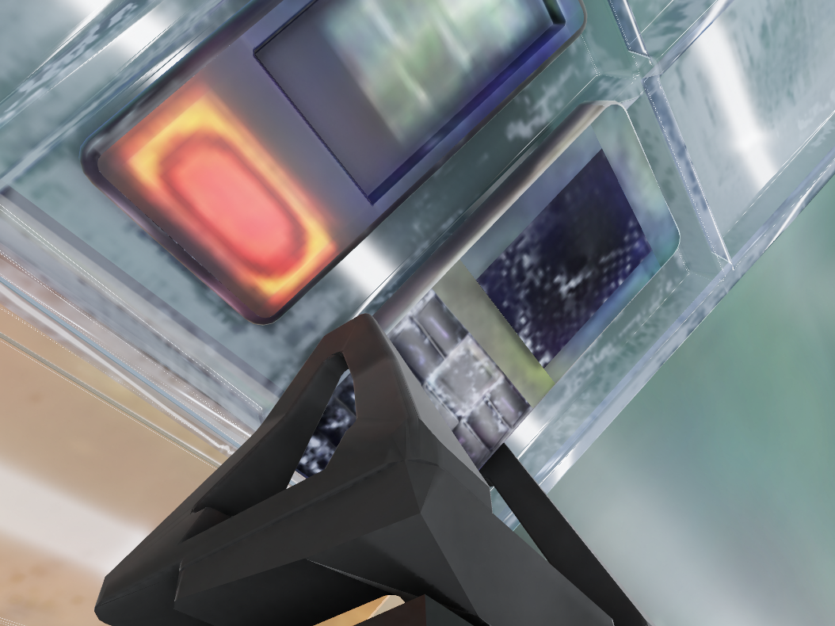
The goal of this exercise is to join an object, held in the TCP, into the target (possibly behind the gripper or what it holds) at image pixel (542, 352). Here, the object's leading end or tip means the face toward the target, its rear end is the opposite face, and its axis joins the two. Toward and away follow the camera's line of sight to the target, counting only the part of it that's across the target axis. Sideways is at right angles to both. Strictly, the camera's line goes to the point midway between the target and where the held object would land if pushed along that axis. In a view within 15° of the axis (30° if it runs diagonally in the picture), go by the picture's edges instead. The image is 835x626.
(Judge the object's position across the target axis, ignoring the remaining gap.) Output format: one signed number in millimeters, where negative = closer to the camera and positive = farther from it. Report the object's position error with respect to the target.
-34.5
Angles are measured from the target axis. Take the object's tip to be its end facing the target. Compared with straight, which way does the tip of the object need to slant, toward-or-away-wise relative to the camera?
Away from the camera
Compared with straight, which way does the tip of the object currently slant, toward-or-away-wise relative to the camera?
Toward the camera
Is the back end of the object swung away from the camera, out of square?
Yes
